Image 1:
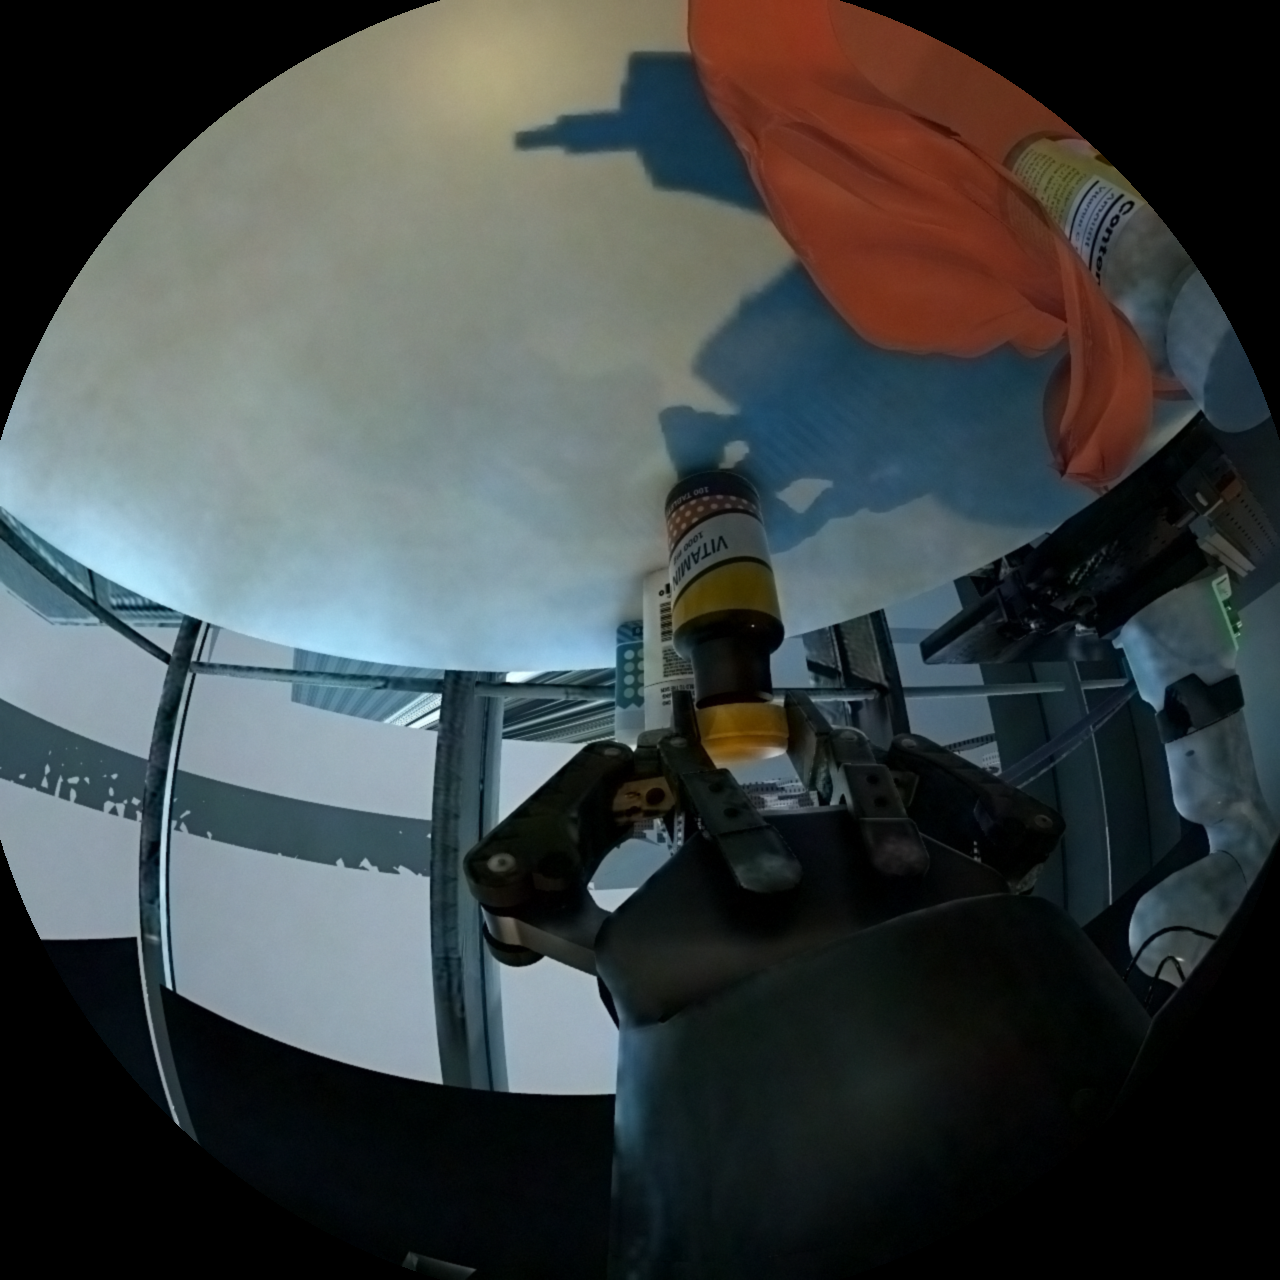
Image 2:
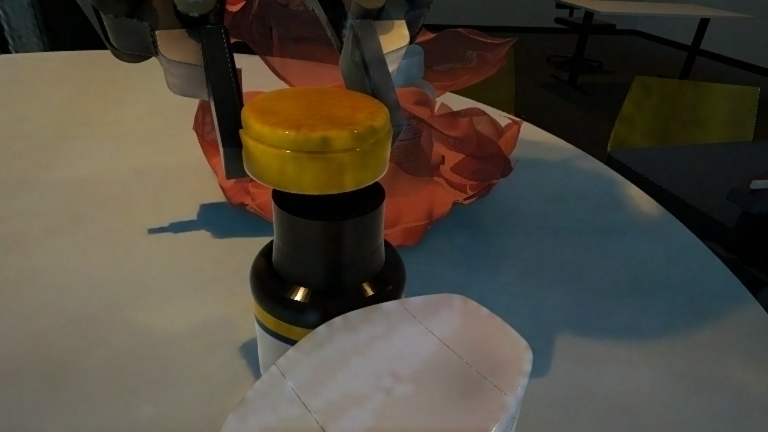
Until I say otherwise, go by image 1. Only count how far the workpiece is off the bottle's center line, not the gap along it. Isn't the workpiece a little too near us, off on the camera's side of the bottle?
Yes
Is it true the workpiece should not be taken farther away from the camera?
No
